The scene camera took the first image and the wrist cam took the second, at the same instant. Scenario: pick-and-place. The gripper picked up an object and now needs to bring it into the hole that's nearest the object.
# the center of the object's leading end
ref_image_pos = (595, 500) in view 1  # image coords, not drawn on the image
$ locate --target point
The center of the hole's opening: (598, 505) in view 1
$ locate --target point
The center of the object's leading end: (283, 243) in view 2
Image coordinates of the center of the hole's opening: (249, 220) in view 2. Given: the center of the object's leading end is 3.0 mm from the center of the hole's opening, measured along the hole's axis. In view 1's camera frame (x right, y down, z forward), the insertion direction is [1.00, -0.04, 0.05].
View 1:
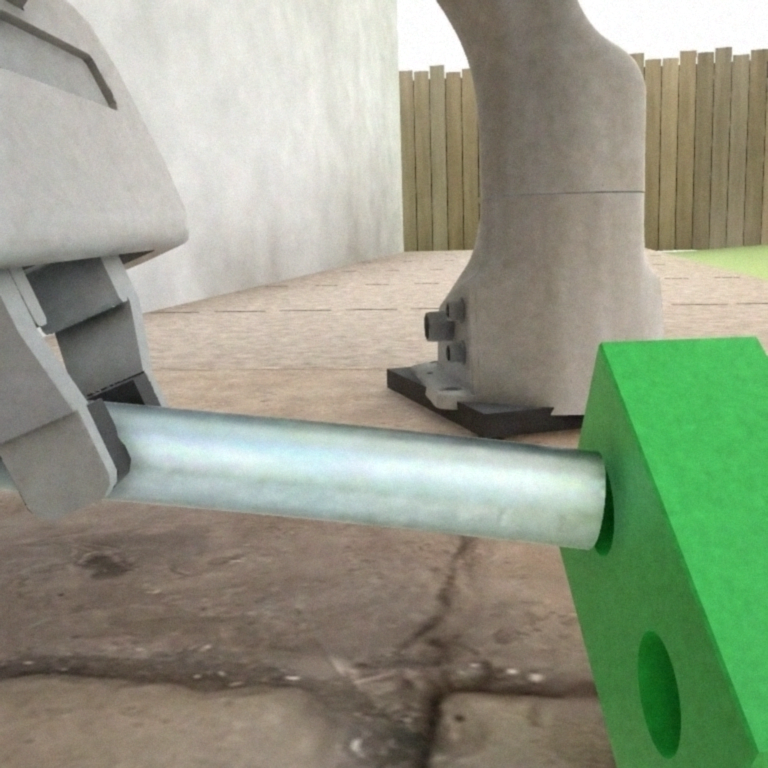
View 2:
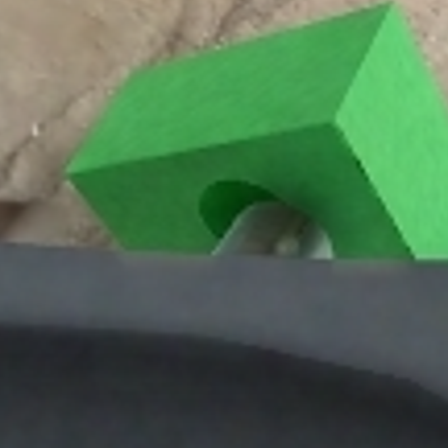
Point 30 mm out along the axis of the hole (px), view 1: (467, 511)
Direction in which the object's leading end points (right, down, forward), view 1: [1.00, 0.10, -0.01]
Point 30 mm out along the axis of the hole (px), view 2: (191, 330)
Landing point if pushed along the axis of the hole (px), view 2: (289, 233)
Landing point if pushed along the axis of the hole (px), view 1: (609, 499)

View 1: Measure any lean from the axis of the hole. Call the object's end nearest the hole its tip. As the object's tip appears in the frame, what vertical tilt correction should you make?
Tip tilted up

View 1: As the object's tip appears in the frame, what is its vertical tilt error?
Tip tilted down

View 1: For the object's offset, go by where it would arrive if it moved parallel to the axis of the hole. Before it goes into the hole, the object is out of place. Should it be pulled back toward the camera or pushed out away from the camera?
Pushed out

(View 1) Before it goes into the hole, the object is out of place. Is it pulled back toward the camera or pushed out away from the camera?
Pulled back

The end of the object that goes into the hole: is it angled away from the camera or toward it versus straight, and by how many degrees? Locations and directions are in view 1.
Toward the camera, 3°

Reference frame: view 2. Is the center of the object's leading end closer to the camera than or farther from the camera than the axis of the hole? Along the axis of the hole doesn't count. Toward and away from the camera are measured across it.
Closer

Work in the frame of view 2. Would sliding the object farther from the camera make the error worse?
No
